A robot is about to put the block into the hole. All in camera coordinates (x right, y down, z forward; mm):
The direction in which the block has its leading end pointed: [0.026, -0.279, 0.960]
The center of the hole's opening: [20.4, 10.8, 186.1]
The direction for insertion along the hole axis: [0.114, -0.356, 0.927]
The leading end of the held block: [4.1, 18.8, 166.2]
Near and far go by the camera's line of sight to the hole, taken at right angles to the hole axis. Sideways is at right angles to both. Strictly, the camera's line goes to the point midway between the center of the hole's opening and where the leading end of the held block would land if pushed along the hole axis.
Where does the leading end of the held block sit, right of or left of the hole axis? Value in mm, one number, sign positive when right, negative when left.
-13.7
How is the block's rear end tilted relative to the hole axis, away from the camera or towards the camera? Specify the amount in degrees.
towards, 5°
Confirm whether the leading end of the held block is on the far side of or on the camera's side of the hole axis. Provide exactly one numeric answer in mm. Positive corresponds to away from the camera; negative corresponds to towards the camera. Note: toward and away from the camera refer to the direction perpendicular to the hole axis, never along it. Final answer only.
1.3
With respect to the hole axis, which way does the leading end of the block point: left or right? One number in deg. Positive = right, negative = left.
-5
